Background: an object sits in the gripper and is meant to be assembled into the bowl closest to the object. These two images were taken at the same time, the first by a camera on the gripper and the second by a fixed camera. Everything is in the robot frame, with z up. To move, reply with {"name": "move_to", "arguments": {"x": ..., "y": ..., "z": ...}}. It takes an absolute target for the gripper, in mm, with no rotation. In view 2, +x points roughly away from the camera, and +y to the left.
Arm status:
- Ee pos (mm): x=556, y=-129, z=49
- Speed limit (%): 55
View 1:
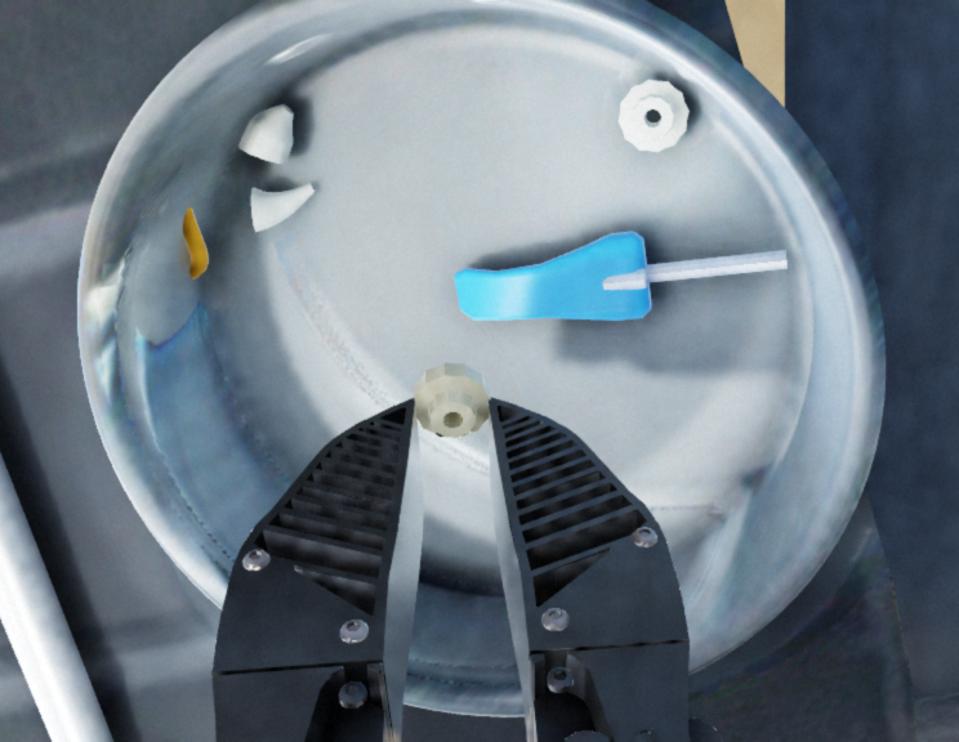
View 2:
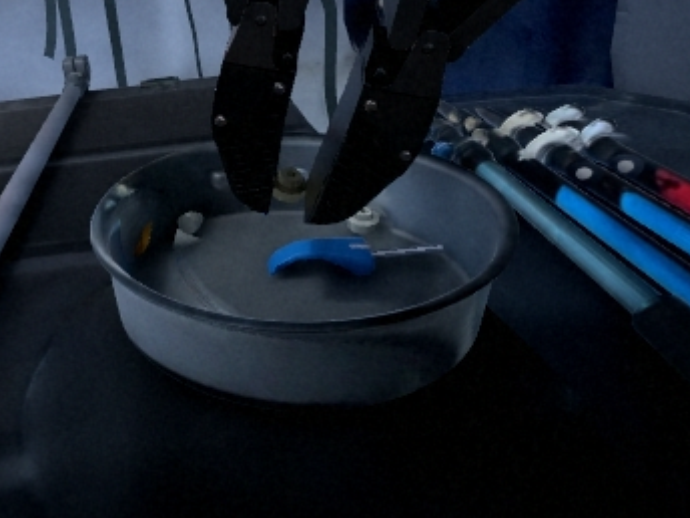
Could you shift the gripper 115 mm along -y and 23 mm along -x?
{"name": "move_to", "arguments": {"x": 533, "y": -244, "z": 49}}
